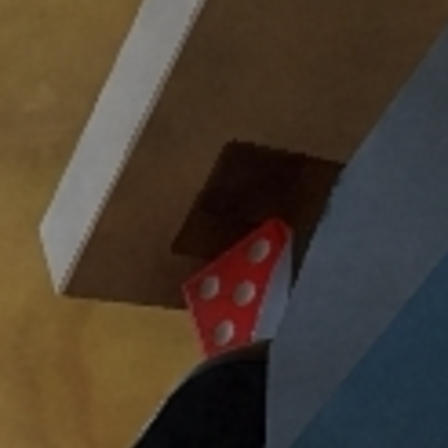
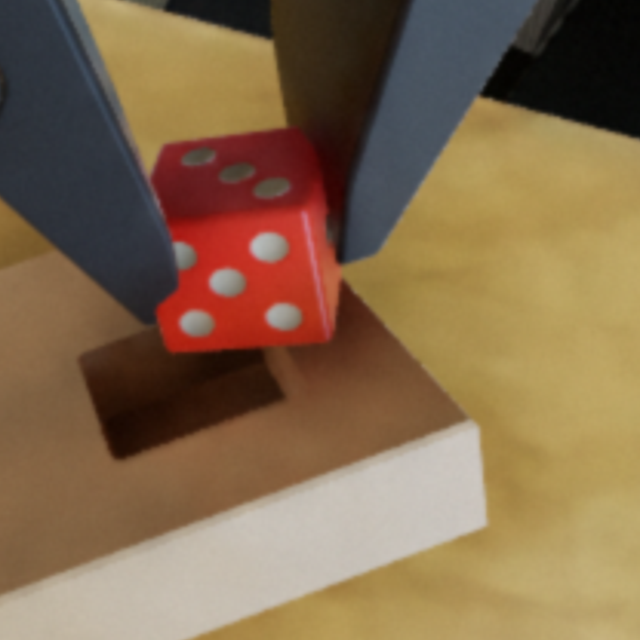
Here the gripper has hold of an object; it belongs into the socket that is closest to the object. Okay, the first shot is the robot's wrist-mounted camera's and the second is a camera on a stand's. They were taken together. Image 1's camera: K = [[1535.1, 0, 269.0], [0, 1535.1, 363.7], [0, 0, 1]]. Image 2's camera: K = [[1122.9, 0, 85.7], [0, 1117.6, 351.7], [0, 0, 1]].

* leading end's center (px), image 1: [260, 276]
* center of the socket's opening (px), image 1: [260, 209]
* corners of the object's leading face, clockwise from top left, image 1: [176, 286], [274, 213], [342, 266], [247, 334]
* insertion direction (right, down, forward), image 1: [-0.27, -0.75, 0.61]
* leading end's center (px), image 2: [257, 302]
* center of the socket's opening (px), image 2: [186, 371]
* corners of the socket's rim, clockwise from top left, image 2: [70, 357], [247, 292], [317, 386], [114, 462]
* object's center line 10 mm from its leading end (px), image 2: [239, 215]
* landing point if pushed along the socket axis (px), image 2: [261, 319]
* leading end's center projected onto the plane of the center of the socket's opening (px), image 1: [256, 265]
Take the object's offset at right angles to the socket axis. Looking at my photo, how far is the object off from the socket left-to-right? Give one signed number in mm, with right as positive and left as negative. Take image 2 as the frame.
+8.1 mm
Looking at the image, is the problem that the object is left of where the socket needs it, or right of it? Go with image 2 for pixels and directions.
It's right of it.
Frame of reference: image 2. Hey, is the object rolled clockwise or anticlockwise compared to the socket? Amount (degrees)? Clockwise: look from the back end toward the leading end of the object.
clockwise, 26°
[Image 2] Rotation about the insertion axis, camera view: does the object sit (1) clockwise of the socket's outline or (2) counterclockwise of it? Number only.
1
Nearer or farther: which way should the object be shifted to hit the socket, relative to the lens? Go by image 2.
Nearer
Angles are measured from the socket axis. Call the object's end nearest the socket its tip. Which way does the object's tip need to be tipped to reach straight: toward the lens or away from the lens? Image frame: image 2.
Toward the lens, by 2°.
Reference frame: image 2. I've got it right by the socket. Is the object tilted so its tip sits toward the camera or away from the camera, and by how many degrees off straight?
Tip away from the camera, 2°
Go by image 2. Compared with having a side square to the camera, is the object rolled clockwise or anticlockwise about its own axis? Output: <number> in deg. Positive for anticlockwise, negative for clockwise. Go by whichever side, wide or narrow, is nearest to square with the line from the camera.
-12
